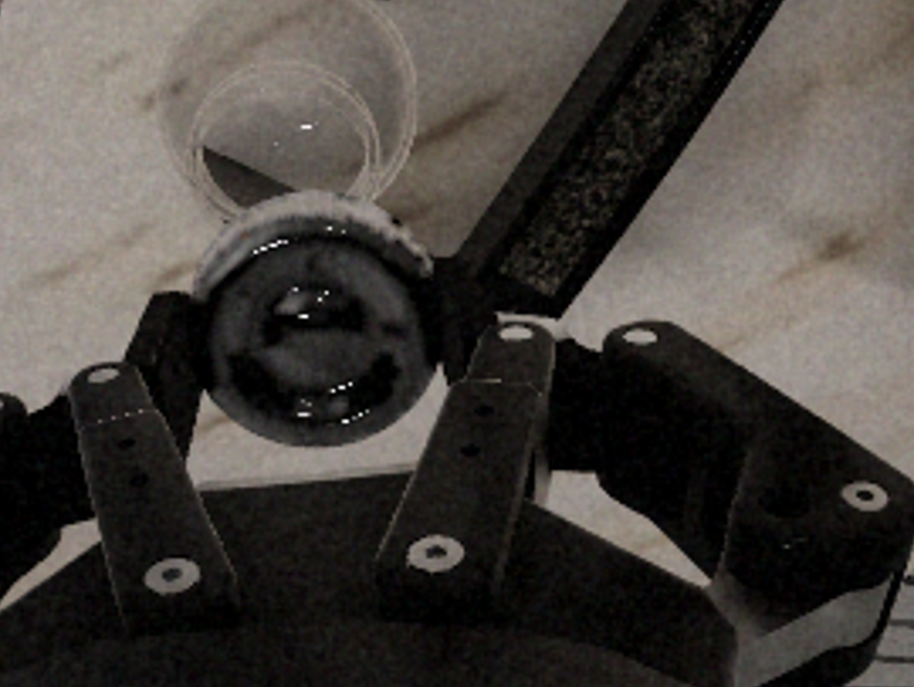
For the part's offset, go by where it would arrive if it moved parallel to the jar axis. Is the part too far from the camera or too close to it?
Too far from the camera, by 12 mm.
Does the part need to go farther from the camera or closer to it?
Closer to the camera, by 12 mm.
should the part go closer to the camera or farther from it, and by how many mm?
closer to the camera, 12 mm
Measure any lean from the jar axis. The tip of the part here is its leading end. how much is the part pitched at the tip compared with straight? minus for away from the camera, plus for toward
-13°
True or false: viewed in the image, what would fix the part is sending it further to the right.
False
